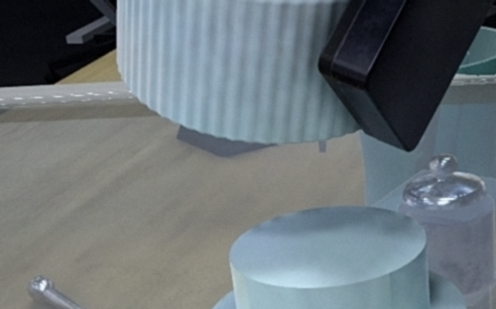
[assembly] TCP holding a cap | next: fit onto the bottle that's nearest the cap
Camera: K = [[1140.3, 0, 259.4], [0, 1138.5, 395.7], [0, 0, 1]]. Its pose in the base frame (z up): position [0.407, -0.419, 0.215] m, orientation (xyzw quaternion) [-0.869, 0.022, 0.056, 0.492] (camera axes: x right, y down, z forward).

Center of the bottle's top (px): [326, 243]
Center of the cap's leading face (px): [261, 66]
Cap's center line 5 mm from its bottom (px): [264, 33]
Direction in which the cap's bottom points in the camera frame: [-0.08, 0.71, 0.70]
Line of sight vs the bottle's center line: 66.5°
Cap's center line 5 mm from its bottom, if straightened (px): [257, 30]
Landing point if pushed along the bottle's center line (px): [279, 216]
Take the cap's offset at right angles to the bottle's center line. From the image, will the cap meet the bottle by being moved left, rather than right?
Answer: No
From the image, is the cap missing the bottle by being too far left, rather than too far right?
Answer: Yes
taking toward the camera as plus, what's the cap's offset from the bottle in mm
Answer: -12 mm
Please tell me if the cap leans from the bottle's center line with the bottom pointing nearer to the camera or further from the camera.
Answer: Further
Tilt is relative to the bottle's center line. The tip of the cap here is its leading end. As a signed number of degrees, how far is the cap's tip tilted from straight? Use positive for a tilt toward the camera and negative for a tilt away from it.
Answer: -14.2°
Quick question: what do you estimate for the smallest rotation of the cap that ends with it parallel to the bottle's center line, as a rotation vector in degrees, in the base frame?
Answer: [-14, -11, 0]
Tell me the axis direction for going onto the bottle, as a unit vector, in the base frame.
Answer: [0.00, 0.00, -1.00]
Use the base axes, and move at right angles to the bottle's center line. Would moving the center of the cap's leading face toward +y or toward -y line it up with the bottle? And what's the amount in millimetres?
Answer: 12 mm -y
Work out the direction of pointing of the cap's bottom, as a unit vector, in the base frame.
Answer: [-0.20, 0.24, -0.95]
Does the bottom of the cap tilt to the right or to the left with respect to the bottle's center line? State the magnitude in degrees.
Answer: 11.0° left
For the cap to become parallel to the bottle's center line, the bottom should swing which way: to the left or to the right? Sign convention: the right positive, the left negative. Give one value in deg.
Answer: 11.0
